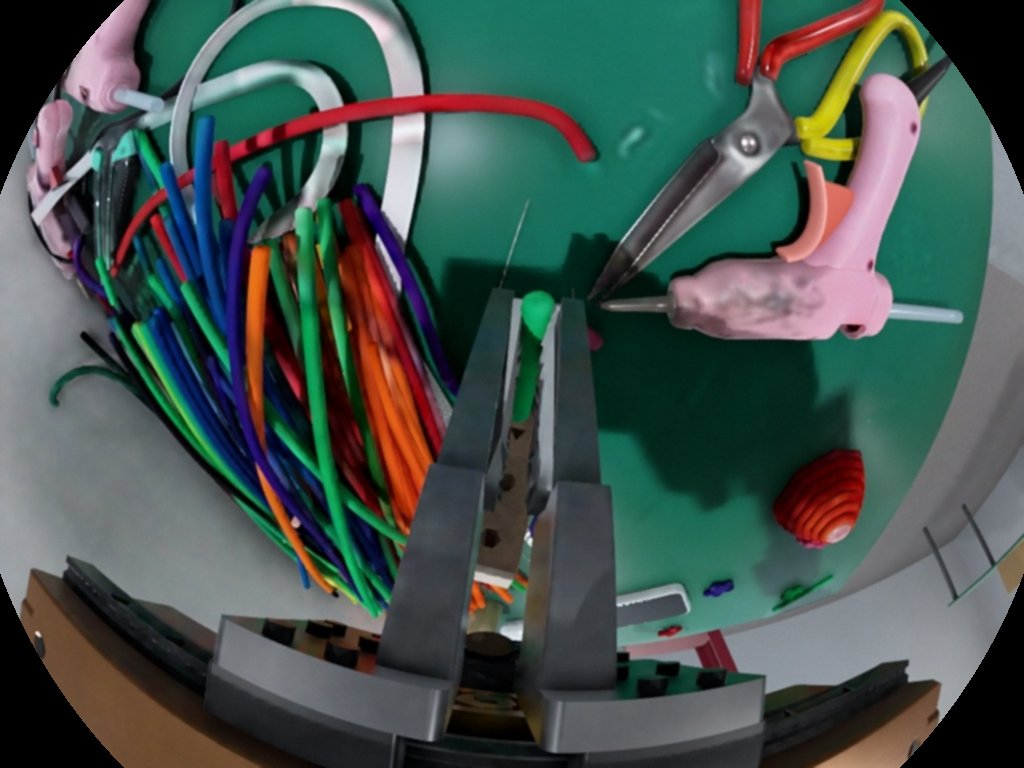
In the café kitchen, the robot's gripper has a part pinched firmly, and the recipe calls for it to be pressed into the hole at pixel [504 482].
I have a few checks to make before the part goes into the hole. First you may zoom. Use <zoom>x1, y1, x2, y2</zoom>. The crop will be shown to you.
<zoom>400, 300, 600, 500</zoom>
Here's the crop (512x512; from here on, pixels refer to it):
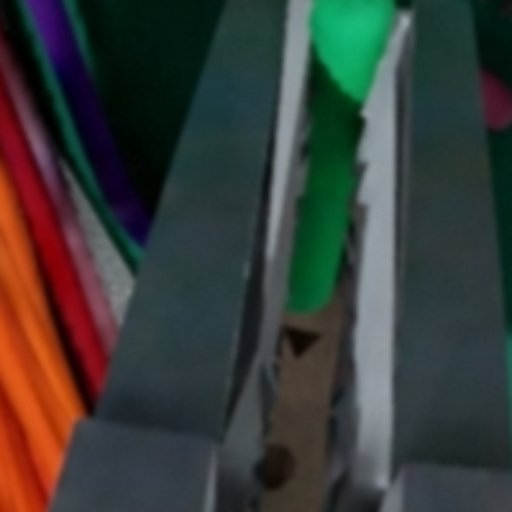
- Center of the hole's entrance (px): (267, 466)
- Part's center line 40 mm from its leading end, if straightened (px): (359, 12)
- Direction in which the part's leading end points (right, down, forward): [-0.07, 0.55, 0.83]
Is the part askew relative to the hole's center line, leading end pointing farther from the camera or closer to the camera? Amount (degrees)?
Farther, 5.1°
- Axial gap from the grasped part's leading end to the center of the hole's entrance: 26.5 mm
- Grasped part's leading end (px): (302, 295)
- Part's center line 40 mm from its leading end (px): (347, 41)
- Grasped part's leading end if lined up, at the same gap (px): (288, 365)
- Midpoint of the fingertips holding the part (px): (342, 61)
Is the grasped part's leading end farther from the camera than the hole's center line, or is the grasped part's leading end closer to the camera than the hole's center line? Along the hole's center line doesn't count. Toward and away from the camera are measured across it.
Farther
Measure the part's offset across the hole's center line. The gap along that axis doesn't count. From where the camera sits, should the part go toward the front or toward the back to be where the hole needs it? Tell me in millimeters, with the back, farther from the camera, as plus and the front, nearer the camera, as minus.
-9.2 mm
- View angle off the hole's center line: 24.2°
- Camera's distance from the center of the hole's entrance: 12.5 cm
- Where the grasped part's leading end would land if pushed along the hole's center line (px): (280, 405)
